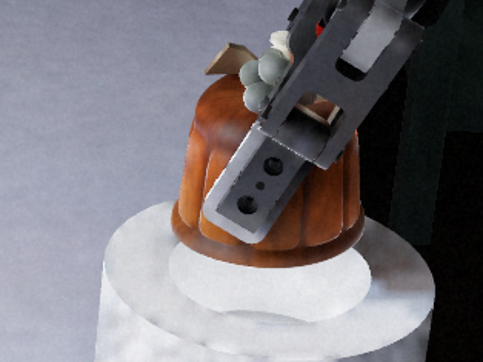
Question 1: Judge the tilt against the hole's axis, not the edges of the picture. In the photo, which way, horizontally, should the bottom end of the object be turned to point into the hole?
Left
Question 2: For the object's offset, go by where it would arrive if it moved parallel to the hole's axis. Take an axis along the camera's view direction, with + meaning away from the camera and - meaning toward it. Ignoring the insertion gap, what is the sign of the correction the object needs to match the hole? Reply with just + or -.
-
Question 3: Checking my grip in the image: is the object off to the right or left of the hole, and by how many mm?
Left, 2.4 mm
